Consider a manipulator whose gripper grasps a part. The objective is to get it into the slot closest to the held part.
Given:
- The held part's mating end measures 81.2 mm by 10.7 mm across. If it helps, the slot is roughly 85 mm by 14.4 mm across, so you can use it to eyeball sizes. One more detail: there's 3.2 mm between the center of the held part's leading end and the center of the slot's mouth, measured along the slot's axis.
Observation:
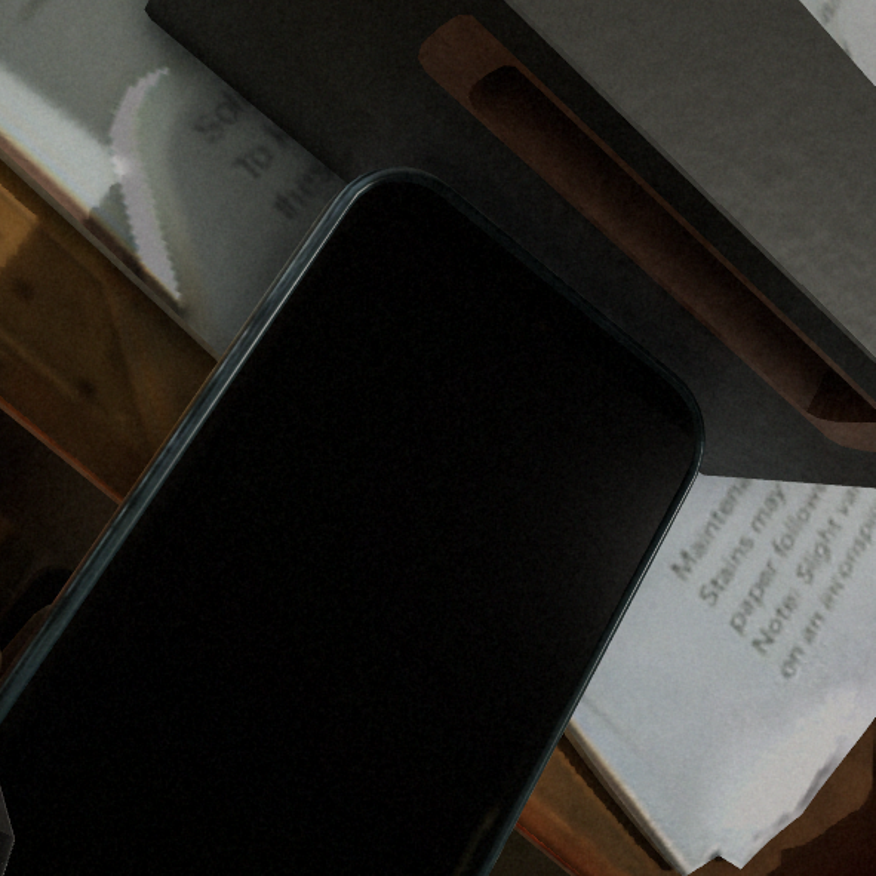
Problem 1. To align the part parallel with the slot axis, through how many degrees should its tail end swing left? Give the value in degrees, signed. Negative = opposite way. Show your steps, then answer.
Leading end at x=556, y=285
50 mm back along its center line: x=409, y=531
If it were straight, that would be at x=410, y=531
The difference has a component of 0.6 px left
At about 6.2 px/mm, that's 0.6 / 6.2 = 0.1 mm
Its tail end leans asin(0.1 / 50) = 0° that way
Answer: 0
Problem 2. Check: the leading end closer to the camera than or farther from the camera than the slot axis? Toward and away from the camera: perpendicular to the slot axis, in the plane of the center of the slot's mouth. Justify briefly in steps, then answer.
Leading end at x=556, y=285, slot at x=684, y=266
Gap along the axis ≈ 3.2 mm
Pushed straight in, it lands at x=564, y=270
Its miss has a component of 60.3 px farther from the camera
Scale that way ≈ 2.86 px/mm
Offset = 60.3 / 2.86 = 21.1 mm
Answer: Farther
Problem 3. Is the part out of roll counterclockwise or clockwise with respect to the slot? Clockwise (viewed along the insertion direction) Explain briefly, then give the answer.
Across its leading end, its midline runs from x=411, y=166 to x=686, y=391
Matched to the slot, that would run from x=416, y=163 to x=679, y=391
So it's rolled about 3° counterclockwise
Answer: Counterclockwise
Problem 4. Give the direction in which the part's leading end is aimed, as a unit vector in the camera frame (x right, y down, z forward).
[0.51, -0.82, 0.24]
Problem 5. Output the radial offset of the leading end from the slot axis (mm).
26.7 mm
